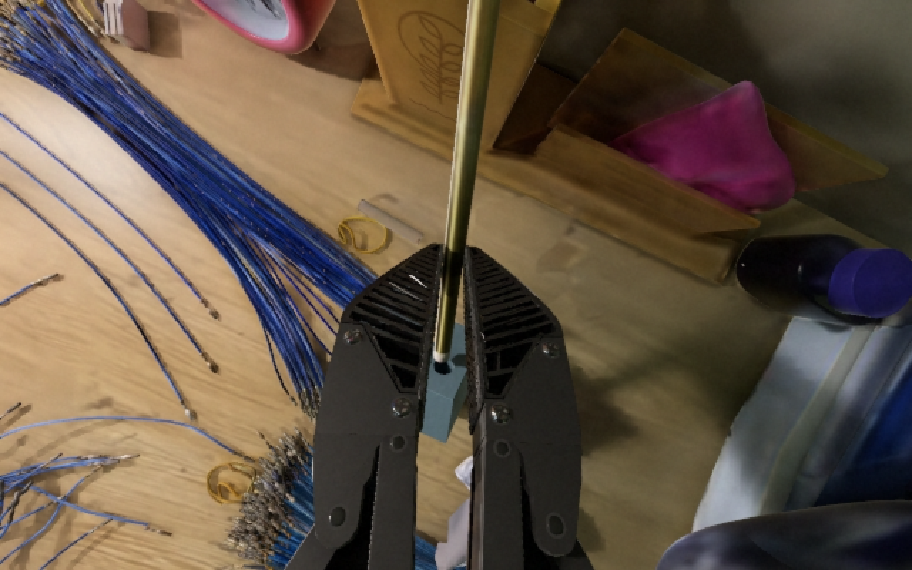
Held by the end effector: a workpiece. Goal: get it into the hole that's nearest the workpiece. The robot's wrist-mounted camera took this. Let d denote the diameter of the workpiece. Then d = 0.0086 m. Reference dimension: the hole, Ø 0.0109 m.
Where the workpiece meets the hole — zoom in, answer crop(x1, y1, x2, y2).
crop(360, 260, 510, 410)
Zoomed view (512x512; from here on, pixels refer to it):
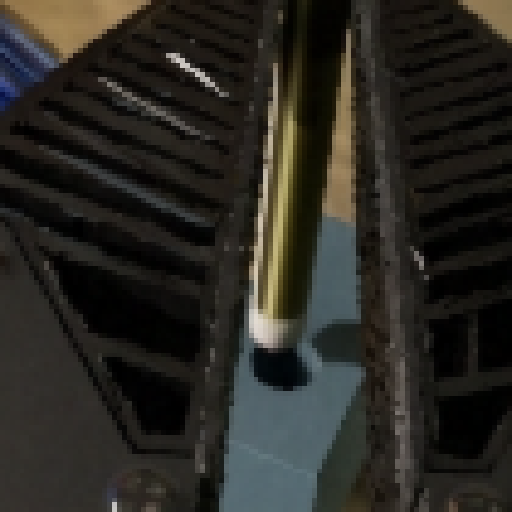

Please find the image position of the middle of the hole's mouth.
(284, 361)

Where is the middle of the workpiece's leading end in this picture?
(277, 331)

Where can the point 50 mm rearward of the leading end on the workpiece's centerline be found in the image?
(309, 65)

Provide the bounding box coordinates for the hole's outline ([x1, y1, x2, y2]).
[250, 333, 319, 391]

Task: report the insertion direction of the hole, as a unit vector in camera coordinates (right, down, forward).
[-0.10, 0.78, 0.62]

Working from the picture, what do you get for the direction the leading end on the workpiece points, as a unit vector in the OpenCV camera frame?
[-0.11, 0.81, 0.57]

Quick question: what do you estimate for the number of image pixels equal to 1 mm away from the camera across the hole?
5.2

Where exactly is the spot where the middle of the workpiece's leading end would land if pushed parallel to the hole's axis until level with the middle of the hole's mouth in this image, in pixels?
(274, 351)

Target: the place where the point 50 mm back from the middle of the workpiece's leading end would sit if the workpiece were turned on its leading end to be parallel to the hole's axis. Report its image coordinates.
(306, 79)

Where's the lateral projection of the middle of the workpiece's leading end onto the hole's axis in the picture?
(287, 341)

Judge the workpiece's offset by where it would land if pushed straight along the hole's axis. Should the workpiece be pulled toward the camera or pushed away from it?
pulled

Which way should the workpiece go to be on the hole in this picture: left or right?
right

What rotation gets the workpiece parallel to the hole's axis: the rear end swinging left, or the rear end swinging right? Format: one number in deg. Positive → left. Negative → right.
0

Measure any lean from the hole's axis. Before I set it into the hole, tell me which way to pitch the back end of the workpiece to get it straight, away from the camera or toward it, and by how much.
Toward the camera by 4°

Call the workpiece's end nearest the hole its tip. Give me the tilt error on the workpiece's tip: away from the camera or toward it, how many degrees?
Toward the camera, 4°
